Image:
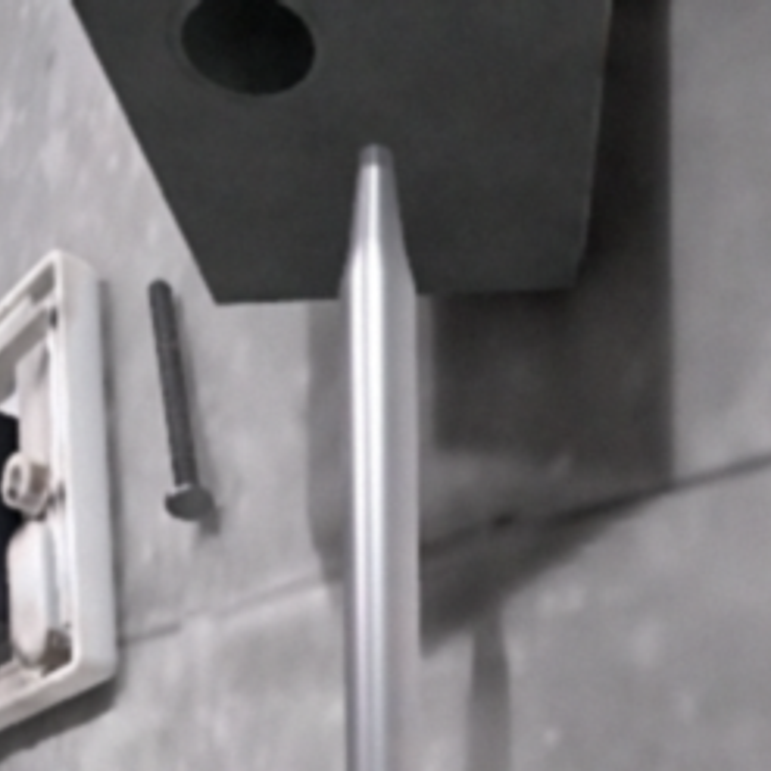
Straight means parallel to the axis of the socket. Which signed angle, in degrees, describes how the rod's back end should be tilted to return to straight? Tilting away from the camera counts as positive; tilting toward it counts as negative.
-4.3°

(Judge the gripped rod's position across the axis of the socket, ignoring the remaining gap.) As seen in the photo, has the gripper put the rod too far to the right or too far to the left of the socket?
It has put it too far to the right.
